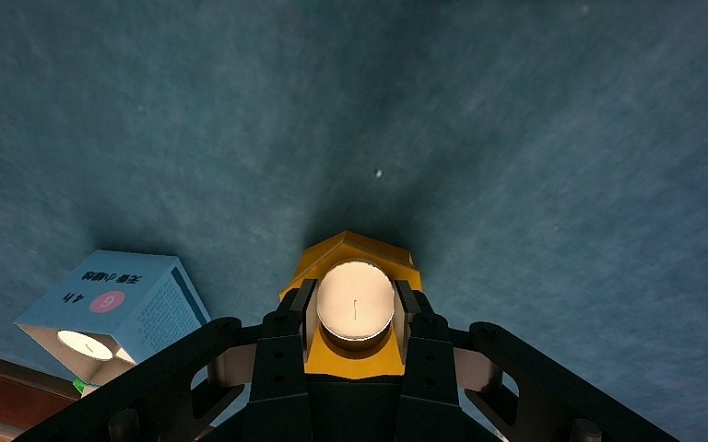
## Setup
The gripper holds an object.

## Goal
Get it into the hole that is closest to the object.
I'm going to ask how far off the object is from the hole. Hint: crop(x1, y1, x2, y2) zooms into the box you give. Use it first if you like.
crop(210, 172, 480, 442)
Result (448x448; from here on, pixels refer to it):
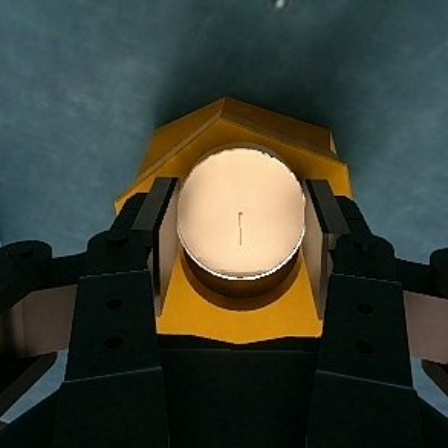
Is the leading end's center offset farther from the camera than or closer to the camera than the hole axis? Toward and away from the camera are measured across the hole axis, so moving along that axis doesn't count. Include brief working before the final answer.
Leading end at (241, 201), hole at (241, 250)
Gap along the axis ≈ 4.6 mm
Pushed straight in, it lands at (241, 197)
Its miss has a component of 52.6 px closer to the camera
Scale that way ≈ 3.03 px/mm
Offset = 52.6 / 3.03 = 17.4 mm
=> Closer
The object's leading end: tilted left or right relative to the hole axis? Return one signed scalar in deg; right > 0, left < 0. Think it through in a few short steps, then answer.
Leading end at (241, 201)
10 mm back along its center line: (241, 209)
If it were straight, that would be at (241, 210)
The difference has a component of 0.1 px left
At about 3.36 px/mm, that's 0.1 / 3.36 = 0.0 mm
Its tail end leans asin(0.0 / 10) = 0° that way
=> 0
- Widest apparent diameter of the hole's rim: 124 px
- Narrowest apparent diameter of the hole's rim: 122 px
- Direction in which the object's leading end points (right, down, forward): [0.01, -0.02, 1.00]
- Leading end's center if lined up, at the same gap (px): (241, 255)
